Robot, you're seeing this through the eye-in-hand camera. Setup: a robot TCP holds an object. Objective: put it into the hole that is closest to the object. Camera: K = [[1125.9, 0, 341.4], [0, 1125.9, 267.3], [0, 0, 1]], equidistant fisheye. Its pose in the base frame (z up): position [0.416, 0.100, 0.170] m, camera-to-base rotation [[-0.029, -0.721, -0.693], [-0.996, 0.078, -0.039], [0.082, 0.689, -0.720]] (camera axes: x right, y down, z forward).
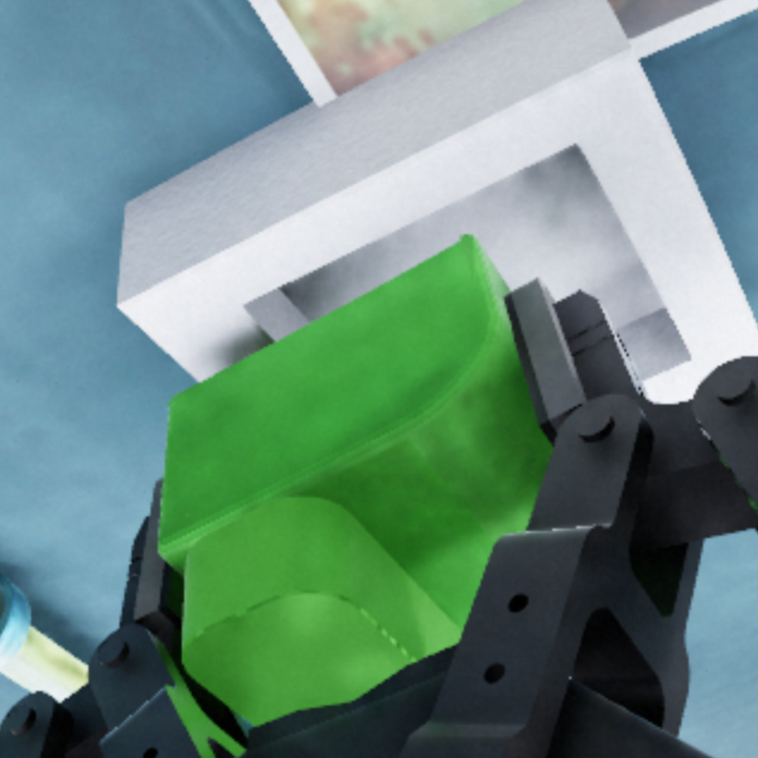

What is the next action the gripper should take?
Tilt the object's rear end 11.3° away from the camera, pivoting on its leading end. Shift the object 0.018 m right and 0.007 m towards the camera. Then guide it straight in.
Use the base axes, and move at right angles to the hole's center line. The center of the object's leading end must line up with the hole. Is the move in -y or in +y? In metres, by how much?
0.017 m -y
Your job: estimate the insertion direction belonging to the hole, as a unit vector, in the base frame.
[0.00, 0.00, -1.00]
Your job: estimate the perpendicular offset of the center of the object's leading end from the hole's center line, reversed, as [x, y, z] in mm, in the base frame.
[10.1, -16.8, 0.0]
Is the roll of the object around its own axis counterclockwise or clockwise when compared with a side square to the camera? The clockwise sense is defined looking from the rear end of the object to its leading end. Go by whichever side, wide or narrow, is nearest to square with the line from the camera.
Counterclockwise
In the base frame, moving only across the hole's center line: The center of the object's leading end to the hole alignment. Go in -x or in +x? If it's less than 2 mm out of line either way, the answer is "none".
+x
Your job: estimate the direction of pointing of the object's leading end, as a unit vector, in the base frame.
[-0.20, -0.01, -0.98]
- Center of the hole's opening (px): (484,335)
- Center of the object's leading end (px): (403,432)
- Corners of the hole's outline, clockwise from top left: (240,305), (577,142), (693,359), (411,479)
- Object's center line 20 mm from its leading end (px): (416,507)
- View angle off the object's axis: 41.3°
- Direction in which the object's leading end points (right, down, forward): [-0.06, -0.53, 0.84]
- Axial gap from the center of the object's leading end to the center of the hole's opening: 0.014 m
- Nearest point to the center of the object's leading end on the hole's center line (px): (496,389)
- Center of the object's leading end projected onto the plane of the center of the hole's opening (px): (395,377)
